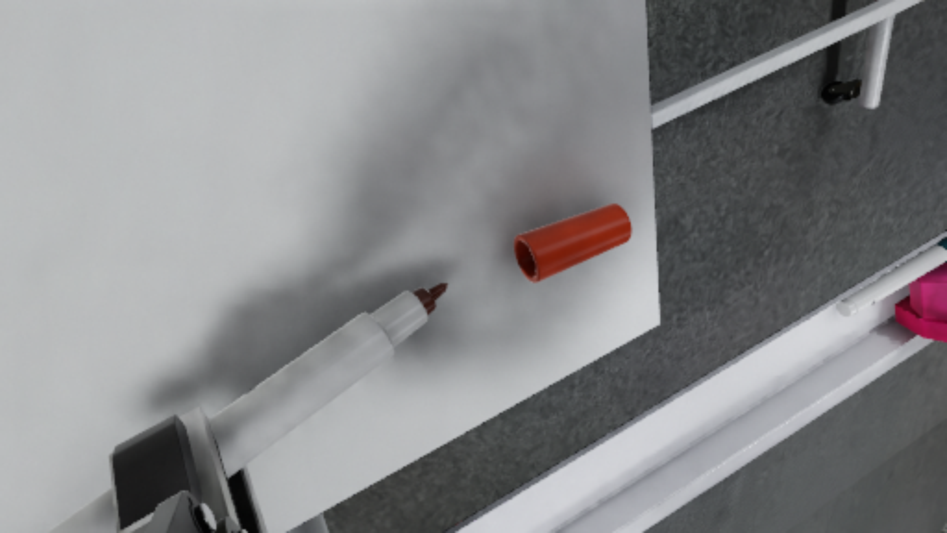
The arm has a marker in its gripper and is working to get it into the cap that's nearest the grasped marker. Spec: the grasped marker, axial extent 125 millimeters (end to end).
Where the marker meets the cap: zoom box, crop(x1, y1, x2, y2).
crop(330, 130, 600, 400)
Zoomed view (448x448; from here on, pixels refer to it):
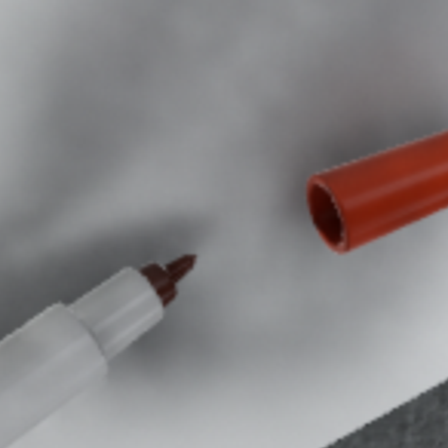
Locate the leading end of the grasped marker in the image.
[197, 255]
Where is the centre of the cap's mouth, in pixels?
[325, 215]
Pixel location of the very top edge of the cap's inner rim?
[314, 185]
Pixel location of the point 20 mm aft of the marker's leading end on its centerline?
[110, 317]
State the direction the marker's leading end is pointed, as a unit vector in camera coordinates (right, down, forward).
[0.74, -0.54, 0.40]
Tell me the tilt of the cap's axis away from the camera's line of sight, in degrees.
68
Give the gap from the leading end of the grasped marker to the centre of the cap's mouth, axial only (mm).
26.6
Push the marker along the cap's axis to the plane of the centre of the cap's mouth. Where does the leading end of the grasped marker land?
[323, 206]
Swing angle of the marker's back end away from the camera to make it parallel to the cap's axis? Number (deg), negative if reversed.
7
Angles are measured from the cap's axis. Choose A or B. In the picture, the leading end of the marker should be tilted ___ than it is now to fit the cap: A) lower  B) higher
A
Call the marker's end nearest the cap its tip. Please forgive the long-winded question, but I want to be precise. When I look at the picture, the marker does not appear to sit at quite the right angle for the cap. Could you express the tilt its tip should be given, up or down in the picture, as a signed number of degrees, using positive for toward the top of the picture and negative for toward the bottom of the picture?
-14°
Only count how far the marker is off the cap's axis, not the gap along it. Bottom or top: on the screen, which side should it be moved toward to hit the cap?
bottom
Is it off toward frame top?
Yes
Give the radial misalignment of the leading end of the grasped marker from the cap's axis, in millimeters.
1.8
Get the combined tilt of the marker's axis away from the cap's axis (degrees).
15
